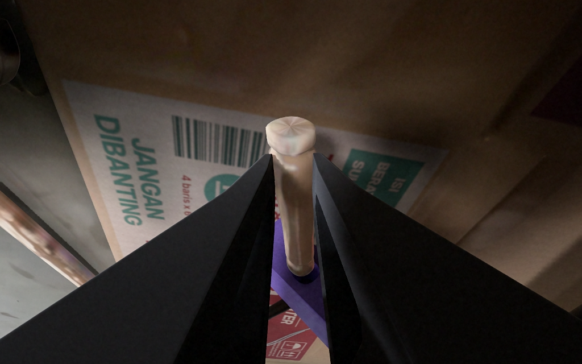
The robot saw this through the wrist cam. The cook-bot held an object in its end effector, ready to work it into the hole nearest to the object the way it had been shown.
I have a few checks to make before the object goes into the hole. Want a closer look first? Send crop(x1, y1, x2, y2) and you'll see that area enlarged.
crop(220, 170, 340, 290)
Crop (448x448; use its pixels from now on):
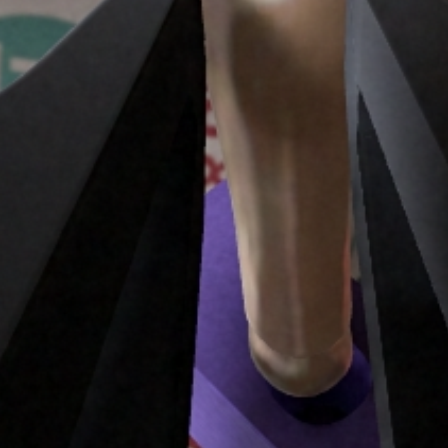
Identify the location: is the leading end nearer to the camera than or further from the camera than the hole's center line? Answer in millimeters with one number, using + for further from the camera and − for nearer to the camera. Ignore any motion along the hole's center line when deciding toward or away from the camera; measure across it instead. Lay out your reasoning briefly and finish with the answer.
Leading end at [300, 350], hole at [317, 373]
Gap along the axis ≈ 1.9 mm
Pushed straight in, it lands at [301, 358]
Its miss has a component of 16.7 px further from the camera
Scale that way ≈ 6.24 px/mm
Offset = 16.7 / 6.24 = 2.7 mm
So: 2.7
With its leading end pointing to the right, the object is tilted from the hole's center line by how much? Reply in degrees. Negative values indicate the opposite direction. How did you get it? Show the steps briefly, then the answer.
Leading end at [300, 350]
50 mm back along its center line: [282, 98]
If it were straight, that would be at [272, 98]
The difference has a component of 9.5 px to the right
At about 9.06 px/mm, that's 9.5 / 9.06 = 1.0 mm
Its rear end leans asin(1.0 / 50) = 1° that way, so its leading end points to the left
So: -1
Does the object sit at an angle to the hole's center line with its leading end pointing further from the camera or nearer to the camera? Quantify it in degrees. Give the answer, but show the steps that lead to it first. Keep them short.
If it were straight, the object would be seen about 32° from end-on
It's seen about 32° from end-on
Its rear end leans 32 - 32 = 0°
So: 0 degrees
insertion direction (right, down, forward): [0.09, 0.76, 0.64]
